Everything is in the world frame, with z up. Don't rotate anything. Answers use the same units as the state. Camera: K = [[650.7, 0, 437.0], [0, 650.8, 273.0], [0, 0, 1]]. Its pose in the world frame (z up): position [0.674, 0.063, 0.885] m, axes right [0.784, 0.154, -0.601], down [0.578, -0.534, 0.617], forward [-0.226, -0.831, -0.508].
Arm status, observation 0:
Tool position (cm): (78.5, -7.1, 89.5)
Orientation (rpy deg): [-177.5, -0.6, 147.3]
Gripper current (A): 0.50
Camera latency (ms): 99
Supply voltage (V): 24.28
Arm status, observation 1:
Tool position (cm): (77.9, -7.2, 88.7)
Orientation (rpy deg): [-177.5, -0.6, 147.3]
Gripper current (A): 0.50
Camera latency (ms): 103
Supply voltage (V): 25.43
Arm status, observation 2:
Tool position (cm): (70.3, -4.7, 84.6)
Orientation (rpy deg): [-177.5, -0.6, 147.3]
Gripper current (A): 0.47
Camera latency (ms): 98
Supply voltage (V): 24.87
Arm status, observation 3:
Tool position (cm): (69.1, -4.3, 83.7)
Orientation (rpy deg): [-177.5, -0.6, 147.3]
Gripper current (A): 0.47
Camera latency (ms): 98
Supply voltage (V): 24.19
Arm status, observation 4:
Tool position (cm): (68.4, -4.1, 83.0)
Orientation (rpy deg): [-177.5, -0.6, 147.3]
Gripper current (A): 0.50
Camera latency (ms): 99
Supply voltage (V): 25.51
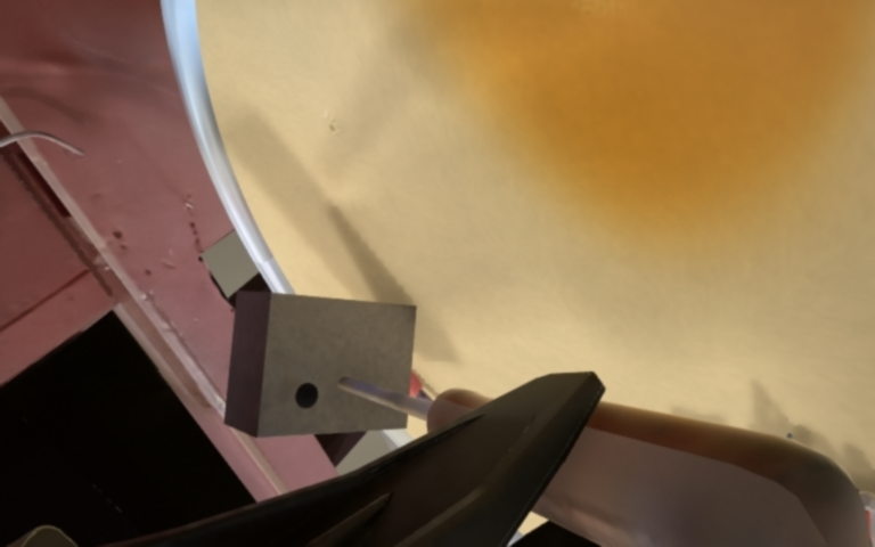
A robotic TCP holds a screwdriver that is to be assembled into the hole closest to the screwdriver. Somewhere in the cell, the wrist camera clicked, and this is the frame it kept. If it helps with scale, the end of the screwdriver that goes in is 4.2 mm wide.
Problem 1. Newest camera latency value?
99 ms

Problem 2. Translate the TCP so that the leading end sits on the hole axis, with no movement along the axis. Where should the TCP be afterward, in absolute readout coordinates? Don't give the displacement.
(68.5, -4.2, 83.8)

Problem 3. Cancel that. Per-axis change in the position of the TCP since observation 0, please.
(-10.1, 3.0, -6.5)
